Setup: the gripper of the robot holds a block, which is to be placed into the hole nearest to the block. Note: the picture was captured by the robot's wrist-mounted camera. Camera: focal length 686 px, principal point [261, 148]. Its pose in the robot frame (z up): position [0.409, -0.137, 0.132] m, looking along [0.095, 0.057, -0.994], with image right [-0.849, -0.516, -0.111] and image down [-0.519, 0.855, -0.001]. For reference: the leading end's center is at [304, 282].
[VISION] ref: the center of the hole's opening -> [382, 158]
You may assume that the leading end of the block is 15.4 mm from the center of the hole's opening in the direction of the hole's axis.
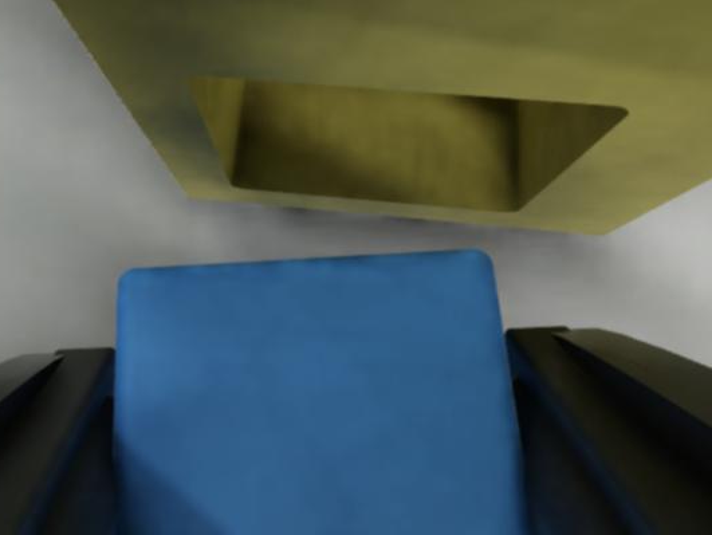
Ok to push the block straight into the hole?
No. Tilt the block's tail end 9.0 deg left, pivoting on its leading end. Shift the block 8 mm right and 4 mm toward the camera. Then slide it straight in.

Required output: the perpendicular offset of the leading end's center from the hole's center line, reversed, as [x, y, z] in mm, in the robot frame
[-6.7, -4.9, 4.0]

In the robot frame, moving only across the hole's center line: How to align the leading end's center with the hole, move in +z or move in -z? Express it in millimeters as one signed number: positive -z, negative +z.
-4

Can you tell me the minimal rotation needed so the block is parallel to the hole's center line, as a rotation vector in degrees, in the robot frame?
[-1, 3, -9]
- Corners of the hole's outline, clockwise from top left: [183, 74], [636, 107], [515, 213], [232, 187]
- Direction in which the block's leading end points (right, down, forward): [-0.04, -0.94, 0.33]
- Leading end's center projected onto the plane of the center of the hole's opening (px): [315, 162]
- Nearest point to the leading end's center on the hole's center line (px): [375, 284]
